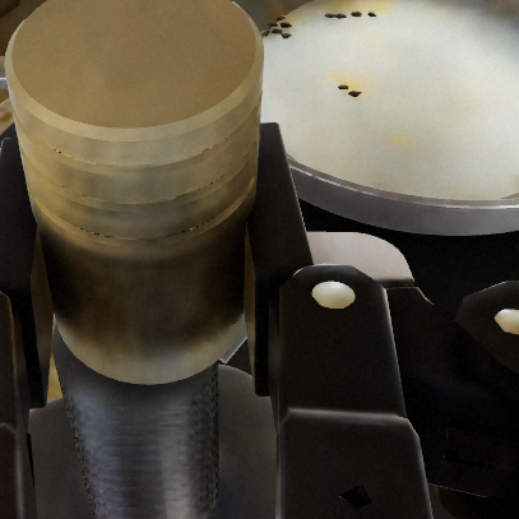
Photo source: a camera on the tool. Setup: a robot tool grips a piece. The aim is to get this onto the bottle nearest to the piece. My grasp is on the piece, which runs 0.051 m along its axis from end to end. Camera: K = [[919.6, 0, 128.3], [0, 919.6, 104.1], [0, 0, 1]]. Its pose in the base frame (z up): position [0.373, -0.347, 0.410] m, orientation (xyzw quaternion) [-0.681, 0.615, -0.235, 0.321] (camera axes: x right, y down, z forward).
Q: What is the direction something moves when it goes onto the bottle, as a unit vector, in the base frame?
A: [0.00, 0.00, -1.00]

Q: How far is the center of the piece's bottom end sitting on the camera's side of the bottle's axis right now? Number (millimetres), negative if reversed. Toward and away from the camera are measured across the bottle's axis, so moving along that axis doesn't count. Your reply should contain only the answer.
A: 5.0

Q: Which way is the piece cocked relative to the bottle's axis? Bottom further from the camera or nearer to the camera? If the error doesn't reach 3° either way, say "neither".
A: neither

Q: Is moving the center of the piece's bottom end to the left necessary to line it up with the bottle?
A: Yes

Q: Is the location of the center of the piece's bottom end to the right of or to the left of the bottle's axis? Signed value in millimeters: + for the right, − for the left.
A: 3.2

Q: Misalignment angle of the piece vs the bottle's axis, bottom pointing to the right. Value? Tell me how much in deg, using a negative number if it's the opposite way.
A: -1.3

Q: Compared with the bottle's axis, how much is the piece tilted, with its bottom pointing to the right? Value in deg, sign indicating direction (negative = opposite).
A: -1.3

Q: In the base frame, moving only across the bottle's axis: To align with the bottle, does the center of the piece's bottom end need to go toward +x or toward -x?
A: +x

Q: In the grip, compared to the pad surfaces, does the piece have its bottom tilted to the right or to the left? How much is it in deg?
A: 0.2° left

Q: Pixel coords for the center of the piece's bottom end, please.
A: [149, 299]

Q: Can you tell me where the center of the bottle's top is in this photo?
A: [134, 337]

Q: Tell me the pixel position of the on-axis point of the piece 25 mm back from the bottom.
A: [142, 191]

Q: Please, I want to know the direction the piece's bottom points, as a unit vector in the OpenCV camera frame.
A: [0.05, 0.74, 0.67]

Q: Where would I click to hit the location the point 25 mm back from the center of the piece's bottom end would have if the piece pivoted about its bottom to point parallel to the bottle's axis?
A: [139, 193]

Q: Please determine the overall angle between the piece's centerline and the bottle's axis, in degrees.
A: 1.5
